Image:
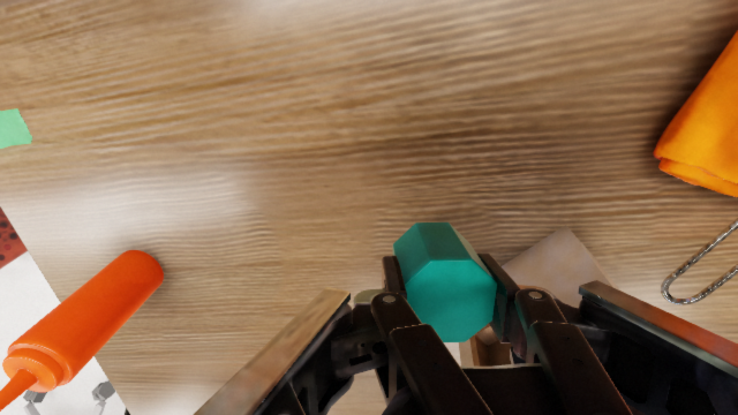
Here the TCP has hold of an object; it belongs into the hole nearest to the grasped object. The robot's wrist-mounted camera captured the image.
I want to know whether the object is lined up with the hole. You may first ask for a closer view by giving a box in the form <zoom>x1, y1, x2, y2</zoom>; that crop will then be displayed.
<zoom>370, 115, 670, 415</zoom>
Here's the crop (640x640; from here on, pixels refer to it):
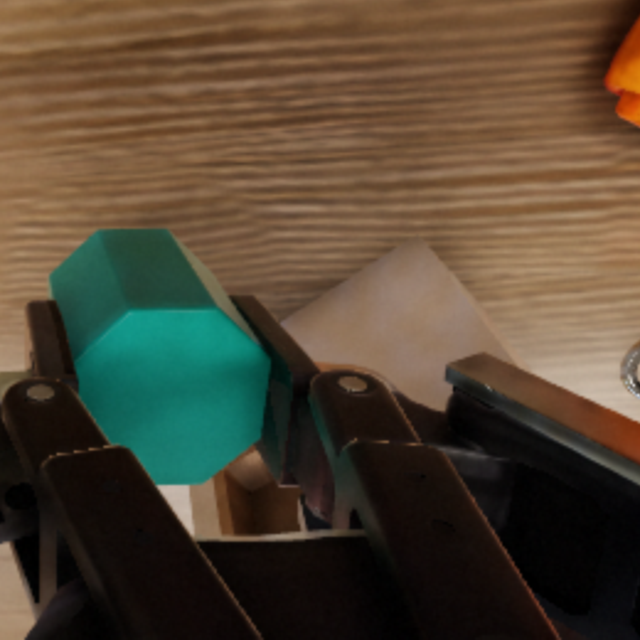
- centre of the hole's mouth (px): (306, 499)
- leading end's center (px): (204, 400)
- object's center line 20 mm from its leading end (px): (141, 342)
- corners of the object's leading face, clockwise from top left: (152, 377), (210, 327), (272, 430), (197, 491)
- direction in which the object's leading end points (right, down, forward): [0.71, 0.66, 0.23]
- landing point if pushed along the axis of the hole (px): (313, 504)

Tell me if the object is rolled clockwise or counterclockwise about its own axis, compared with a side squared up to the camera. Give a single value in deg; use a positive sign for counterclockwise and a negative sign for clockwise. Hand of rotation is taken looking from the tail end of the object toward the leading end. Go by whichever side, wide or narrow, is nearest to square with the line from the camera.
-13.2

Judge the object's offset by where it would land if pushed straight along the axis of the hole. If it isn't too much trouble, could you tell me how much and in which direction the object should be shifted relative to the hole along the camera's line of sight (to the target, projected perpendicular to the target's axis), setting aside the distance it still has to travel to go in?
2.4 mm away from the camera

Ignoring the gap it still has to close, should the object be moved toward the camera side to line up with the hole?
No

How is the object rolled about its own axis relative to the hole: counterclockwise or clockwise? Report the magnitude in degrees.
11.3 degrees counterclockwise

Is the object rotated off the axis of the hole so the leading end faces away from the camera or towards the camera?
away

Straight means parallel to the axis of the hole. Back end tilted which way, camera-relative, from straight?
Toward the camera.
